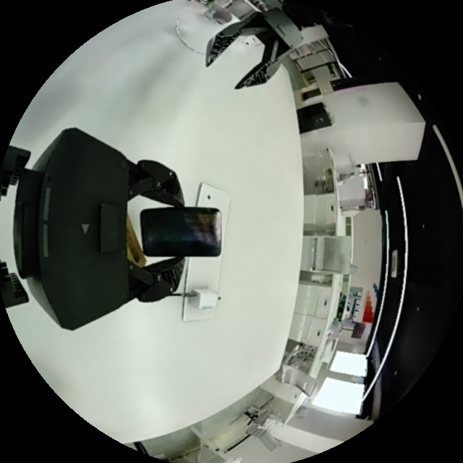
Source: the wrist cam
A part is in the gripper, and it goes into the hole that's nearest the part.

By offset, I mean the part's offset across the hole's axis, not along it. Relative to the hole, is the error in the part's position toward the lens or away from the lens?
Away from the lens
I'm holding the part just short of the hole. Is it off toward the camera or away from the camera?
It's off away from the camera.
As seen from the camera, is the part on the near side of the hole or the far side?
far
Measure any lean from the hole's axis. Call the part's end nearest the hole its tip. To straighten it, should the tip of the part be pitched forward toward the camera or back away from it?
The tip should be pitched forward toward the camera.
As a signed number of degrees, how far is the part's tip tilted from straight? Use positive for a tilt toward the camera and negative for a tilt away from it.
-11.8°
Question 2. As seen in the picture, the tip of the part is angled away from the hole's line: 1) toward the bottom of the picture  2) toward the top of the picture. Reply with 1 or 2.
2
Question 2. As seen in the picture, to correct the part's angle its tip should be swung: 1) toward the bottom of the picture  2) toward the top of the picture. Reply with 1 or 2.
1
